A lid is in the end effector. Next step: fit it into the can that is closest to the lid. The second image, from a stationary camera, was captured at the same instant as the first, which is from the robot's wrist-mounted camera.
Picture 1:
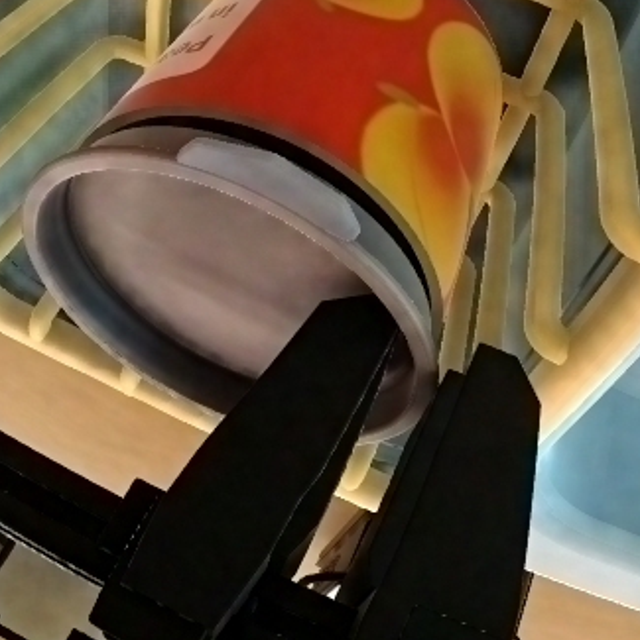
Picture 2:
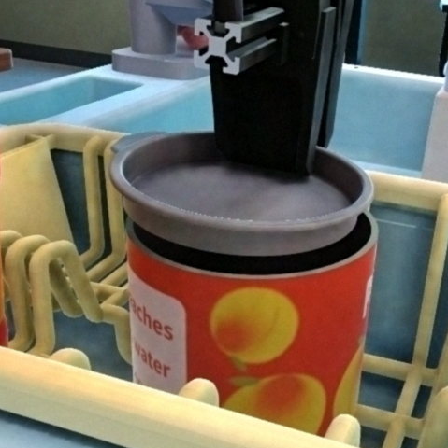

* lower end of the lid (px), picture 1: (238, 279)
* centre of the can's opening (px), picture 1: (243, 271)
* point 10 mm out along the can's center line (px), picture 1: (215, 319)
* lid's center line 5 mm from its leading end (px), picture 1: (224, 305)
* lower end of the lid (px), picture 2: (243, 201)
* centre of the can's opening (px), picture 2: (255, 220)
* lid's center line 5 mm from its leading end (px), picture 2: (245, 183)
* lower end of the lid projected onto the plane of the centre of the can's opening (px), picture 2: (243, 216)
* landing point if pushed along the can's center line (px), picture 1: (250, 259)
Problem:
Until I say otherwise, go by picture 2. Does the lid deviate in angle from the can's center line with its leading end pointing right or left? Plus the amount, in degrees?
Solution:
3° left
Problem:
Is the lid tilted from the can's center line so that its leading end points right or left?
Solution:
left
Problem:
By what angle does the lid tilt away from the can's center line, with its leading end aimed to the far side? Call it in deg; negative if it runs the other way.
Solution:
1
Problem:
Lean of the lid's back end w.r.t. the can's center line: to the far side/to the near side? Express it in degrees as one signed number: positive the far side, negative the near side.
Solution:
-1
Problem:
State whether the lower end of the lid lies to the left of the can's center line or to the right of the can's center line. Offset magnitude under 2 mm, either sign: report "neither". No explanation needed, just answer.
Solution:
left
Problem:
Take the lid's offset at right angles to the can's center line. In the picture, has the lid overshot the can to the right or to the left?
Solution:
It has overshot to the left.
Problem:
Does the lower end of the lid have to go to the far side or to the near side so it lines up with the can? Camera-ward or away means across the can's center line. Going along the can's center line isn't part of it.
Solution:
near side
